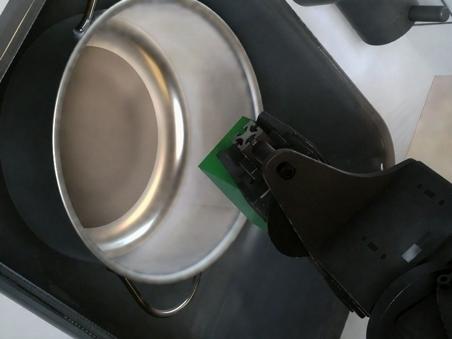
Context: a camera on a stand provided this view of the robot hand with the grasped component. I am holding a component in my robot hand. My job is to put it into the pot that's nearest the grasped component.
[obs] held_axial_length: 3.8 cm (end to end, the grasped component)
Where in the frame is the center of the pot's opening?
(170, 138)
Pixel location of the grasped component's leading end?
(247, 170)
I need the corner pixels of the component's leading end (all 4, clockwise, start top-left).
(242, 115), (293, 174), (251, 222), (197, 166)
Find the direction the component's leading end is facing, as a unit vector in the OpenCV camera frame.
[-0.48, -0.26, 0.84]
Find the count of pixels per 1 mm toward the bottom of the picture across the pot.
2.4
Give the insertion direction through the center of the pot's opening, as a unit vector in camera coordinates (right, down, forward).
[-0.74, -0.03, 0.67]
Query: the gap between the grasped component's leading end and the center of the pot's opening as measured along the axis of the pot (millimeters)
36 mm
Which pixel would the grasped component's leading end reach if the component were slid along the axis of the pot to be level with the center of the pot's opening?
(182, 167)
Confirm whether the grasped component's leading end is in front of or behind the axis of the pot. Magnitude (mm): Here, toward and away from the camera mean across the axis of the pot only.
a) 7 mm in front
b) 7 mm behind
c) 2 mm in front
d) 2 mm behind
b
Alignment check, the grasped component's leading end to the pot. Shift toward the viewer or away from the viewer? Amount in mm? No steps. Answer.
Toward, 7 mm
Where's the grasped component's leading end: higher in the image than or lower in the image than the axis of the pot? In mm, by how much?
Lower, 12 mm
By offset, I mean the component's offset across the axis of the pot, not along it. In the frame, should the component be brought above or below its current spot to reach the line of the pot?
Above
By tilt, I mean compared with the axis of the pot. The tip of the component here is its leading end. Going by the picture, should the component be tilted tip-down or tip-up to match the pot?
tip-down
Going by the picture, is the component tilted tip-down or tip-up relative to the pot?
tip-up
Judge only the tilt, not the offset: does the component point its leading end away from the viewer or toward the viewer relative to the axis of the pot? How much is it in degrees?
Away, 17 degrees
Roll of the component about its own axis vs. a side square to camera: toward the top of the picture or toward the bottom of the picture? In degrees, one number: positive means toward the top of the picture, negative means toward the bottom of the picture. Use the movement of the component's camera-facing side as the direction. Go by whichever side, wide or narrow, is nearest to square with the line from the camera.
17
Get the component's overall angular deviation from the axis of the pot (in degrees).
22 degrees
